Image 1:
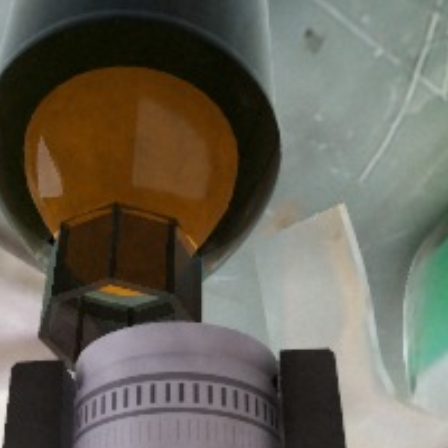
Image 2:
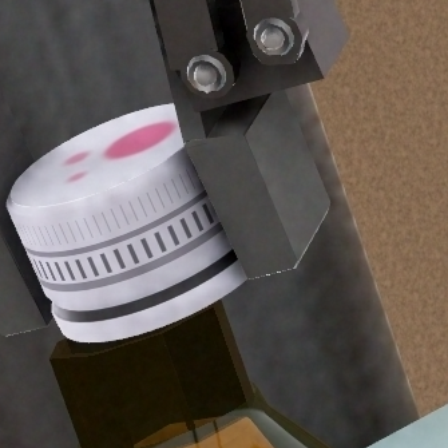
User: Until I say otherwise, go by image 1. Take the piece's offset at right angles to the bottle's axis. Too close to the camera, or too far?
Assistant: Too far.
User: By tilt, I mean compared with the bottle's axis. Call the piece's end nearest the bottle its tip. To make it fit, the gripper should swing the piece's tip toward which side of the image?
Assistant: Right
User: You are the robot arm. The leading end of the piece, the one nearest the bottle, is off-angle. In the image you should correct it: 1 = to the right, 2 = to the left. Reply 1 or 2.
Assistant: 1
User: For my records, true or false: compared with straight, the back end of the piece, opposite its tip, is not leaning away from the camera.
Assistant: False
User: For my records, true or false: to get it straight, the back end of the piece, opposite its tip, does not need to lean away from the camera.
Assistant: True
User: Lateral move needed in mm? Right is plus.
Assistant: -8 mm
